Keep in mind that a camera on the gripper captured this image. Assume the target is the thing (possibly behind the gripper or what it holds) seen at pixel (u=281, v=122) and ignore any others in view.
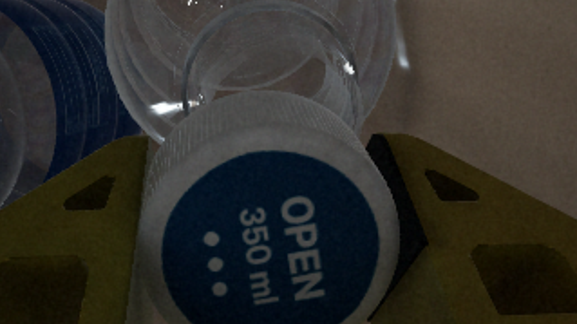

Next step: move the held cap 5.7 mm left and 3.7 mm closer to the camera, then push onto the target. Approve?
No. That move goes the wrong way. Swing the held cap's back end 5° farther from the camera, pivoting on its leading end. Shift the held cap 5.7 mm right and 3.7 mm closer to the camera. Then slide it straight on.
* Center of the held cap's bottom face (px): [260, 201]
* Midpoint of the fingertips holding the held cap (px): [256, 147]
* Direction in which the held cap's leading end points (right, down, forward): [-0.09, -0.29, 0.95]
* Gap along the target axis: 15.1 mm
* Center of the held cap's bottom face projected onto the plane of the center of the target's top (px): [250, 153]
